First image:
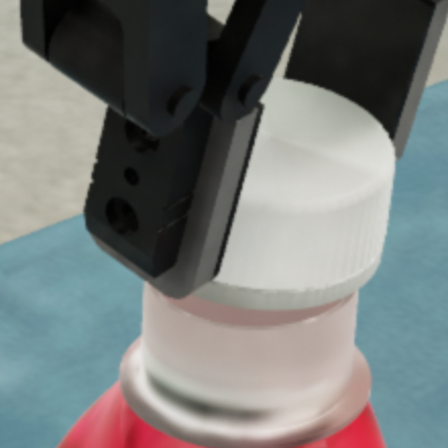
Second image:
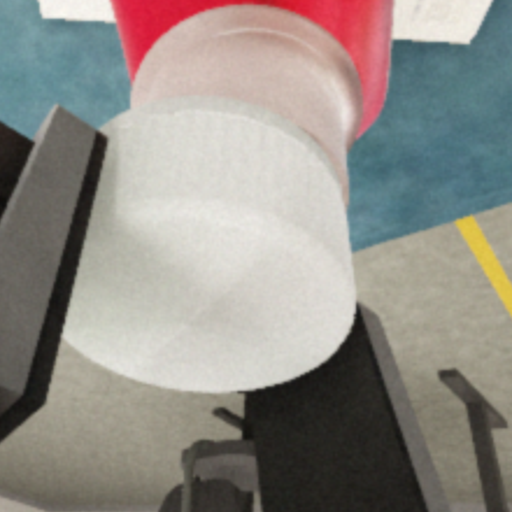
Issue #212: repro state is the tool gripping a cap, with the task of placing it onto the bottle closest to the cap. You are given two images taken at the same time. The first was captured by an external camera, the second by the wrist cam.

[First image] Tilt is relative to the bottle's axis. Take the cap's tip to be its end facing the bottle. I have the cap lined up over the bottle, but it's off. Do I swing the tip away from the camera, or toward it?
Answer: Toward the camera.
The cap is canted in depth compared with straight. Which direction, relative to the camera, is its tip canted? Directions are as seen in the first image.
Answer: Away from the camera
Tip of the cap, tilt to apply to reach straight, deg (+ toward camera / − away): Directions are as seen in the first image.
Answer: 2°
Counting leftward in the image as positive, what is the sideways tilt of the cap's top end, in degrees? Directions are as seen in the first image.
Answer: -4°
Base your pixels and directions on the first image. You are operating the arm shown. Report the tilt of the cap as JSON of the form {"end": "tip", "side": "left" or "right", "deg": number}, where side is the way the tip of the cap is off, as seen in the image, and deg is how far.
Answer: {"end": "tip", "side": "left", "deg": 4}
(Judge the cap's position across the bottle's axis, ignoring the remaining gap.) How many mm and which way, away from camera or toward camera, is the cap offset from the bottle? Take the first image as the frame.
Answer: 4.4 mm away from the camera.
